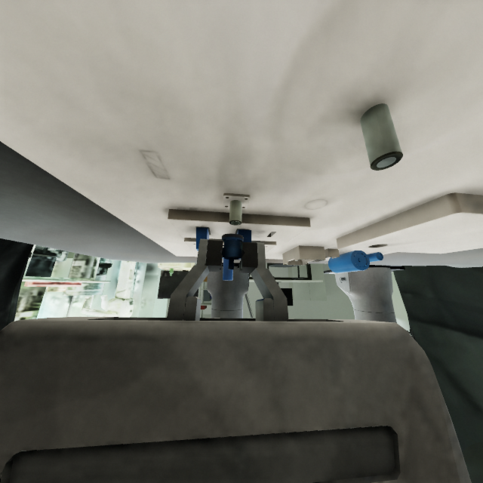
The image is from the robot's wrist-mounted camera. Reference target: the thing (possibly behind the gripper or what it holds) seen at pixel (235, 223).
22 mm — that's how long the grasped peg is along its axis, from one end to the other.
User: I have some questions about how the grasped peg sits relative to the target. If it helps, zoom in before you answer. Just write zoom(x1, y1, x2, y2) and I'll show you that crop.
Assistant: zoom(190, 190, 290, 290)
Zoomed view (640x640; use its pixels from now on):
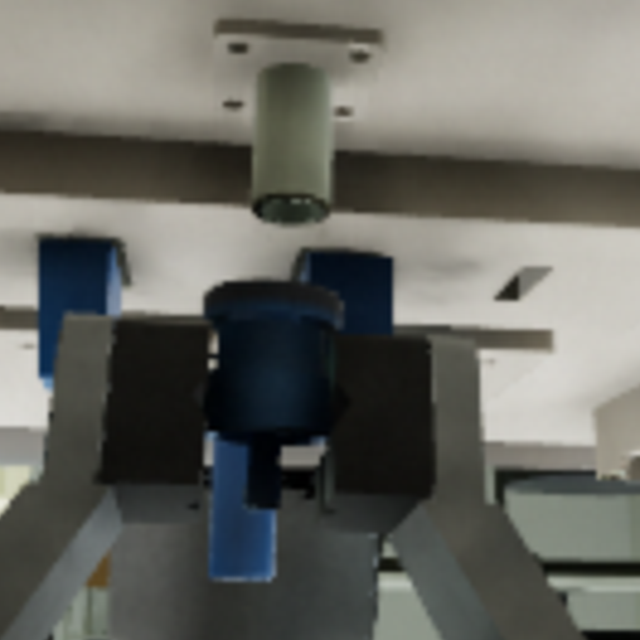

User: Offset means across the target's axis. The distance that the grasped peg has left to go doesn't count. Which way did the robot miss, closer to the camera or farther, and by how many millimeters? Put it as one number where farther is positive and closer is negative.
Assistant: +3.8 mm

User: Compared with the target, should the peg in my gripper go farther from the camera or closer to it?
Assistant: It should go closer to the camera.

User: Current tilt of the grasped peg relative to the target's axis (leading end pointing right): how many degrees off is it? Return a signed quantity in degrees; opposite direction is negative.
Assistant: 1
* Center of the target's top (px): (291, 213)
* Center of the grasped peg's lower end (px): (272, 296)
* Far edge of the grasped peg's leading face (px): (273, 313)
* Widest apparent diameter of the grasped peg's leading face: 139 px
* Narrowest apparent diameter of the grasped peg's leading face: 36 px
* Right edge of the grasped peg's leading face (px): (342, 300)
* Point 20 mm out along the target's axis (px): (286, 403)
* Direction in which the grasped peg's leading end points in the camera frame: [0.04, -0.97, 0.23]
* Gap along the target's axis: 8.0 mm
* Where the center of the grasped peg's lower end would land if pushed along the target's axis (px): (274, 225)
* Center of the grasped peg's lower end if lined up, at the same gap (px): (289, 286)
